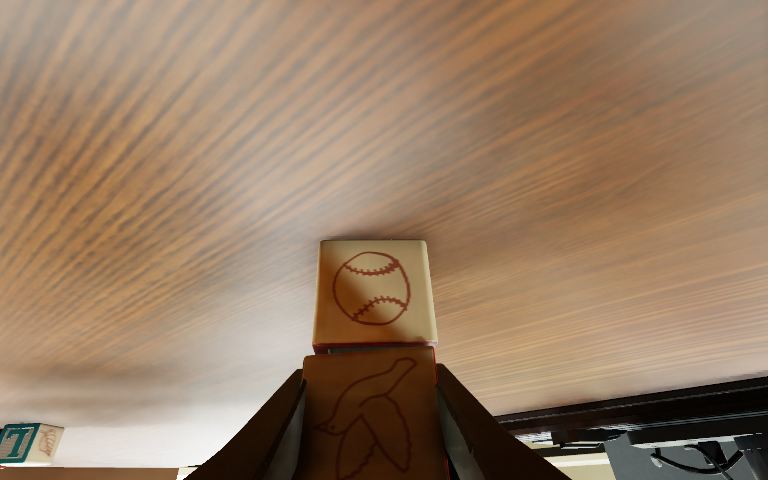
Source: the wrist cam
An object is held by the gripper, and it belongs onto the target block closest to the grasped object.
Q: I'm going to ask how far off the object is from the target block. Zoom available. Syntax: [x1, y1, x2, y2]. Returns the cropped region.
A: [240, 220, 500, 480]
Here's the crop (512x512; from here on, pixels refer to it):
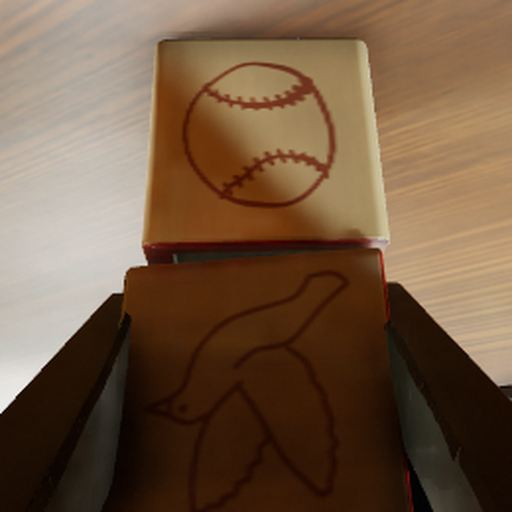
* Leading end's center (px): (269, 298)
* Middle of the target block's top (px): (264, 278)
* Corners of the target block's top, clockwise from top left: (138, 245), (394, 240), (360, 303), (160, 308)
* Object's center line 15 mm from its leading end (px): (270, 422)
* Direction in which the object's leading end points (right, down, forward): [-0.03, -0.76, 0.65]
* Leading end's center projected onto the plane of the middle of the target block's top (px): (268, 278)

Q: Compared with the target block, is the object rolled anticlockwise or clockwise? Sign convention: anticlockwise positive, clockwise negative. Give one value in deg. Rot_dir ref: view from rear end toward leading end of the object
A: 10

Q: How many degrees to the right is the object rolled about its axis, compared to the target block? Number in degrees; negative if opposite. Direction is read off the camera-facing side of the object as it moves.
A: -10

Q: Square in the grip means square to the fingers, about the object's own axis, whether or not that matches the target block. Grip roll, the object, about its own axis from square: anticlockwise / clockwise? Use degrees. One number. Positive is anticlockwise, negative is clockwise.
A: 8

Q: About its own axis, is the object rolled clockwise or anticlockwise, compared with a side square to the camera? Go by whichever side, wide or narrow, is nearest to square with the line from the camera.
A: Anticlockwise

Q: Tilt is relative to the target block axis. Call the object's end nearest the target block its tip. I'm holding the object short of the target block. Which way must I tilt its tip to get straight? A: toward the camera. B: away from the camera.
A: A
